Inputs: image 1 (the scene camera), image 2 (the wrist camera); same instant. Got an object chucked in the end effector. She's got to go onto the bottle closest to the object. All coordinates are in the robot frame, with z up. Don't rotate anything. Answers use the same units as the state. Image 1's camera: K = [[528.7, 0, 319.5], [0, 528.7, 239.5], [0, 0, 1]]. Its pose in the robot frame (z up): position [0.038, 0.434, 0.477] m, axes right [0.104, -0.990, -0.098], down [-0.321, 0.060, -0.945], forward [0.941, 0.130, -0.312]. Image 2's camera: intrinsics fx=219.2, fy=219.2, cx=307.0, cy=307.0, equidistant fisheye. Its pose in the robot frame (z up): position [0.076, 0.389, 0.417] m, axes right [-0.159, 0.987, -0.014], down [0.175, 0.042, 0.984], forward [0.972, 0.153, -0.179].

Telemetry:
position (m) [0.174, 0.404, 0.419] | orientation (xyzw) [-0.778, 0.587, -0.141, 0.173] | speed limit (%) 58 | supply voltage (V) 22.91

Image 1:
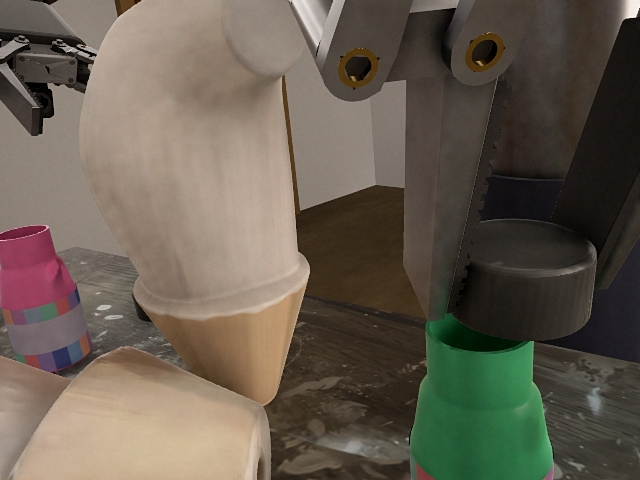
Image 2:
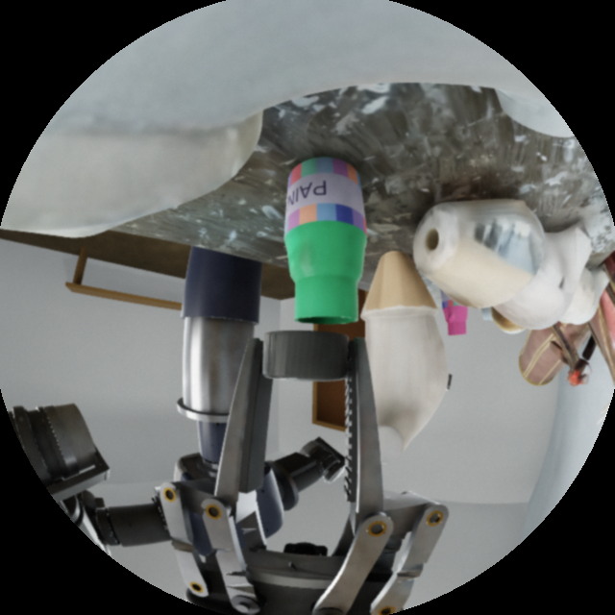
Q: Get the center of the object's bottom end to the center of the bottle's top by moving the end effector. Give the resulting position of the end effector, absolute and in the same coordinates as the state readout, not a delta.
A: [0.175, 0.413, 0.412]
